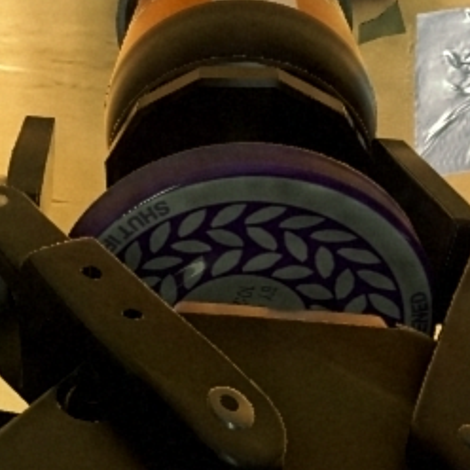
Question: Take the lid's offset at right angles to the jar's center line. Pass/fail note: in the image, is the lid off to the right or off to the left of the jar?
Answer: Off to the left

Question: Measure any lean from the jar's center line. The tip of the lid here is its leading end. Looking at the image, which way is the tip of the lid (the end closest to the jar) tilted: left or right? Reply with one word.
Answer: left

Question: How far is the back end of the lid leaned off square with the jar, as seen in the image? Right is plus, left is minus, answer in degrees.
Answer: 9°

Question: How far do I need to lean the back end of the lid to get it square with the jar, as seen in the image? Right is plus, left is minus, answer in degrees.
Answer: -9°
